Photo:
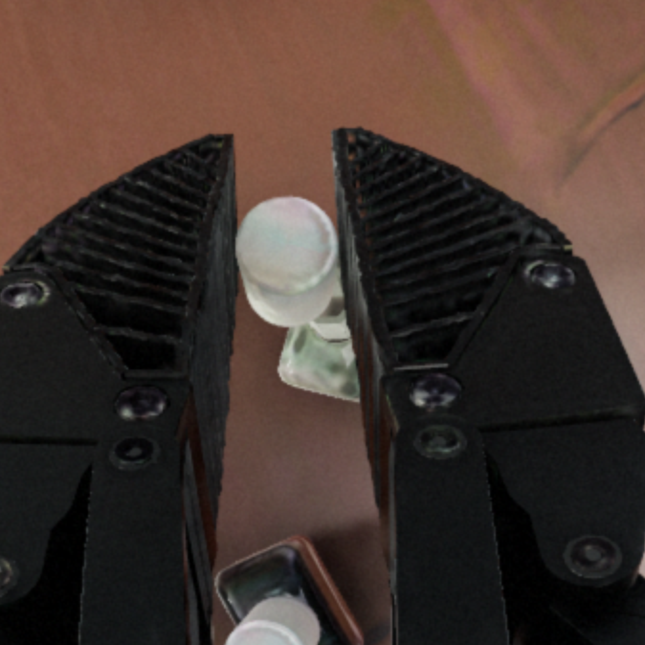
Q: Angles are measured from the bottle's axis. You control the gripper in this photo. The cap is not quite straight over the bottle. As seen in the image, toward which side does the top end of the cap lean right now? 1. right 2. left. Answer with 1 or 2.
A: 1
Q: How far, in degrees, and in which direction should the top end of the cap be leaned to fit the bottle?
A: 6° to the left
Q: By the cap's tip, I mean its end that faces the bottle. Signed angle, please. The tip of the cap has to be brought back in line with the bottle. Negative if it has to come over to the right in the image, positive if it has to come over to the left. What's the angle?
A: -6°
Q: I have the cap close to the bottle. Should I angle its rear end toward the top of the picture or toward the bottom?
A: Bottom
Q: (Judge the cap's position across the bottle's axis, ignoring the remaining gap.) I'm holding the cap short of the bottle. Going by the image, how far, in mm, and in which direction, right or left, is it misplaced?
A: 6 mm, left
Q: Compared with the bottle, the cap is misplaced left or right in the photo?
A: Left
